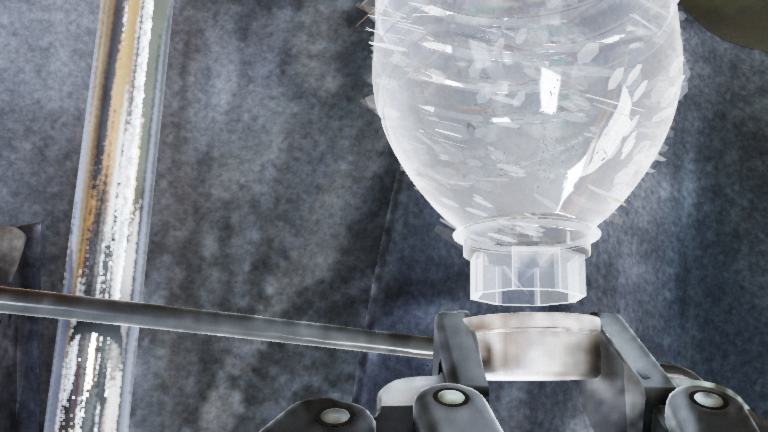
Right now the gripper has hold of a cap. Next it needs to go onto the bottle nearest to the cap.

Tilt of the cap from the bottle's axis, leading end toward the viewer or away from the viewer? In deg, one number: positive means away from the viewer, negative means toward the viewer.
-2
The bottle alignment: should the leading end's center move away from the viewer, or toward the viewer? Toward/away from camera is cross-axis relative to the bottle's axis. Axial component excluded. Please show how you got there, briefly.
Leading end at [528, 319], bottle at [526, 297]
Gap along the axis ≈ 3.5 mm
Pushed straight on, it lands at [528, 303]
Its miss has a component of 5.4 px away from the viewer
Scale that way ≈ 0.77 px/mm
Offset = 5.4 / 0.77 = 7.0 mm
Final answer: Toward
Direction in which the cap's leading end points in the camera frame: [0.00, -0.97, 0.24]
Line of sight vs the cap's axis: 84 deg
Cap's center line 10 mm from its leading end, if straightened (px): [529, 369]
